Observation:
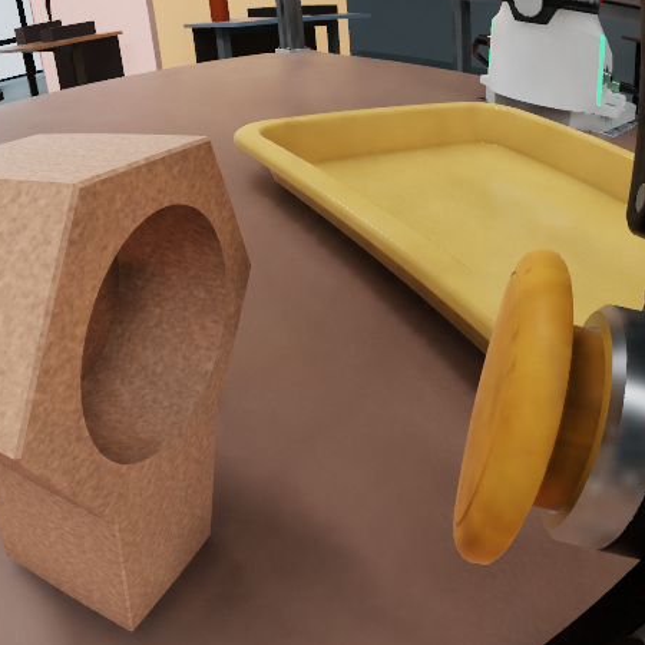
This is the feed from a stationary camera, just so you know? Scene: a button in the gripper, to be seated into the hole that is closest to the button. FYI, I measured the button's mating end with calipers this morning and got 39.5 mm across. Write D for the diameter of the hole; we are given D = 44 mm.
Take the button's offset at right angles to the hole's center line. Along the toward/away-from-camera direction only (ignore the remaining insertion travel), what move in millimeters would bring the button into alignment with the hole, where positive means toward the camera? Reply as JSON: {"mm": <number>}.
{"mm": -5}
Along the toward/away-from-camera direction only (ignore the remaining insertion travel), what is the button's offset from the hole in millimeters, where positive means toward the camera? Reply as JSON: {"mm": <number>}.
{"mm": 5}
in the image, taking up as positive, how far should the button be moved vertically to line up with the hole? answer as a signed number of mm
-3 mm
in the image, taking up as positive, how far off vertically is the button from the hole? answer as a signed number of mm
+3 mm
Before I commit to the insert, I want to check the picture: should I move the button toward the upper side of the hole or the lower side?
Move it toward the lower side in the picture.
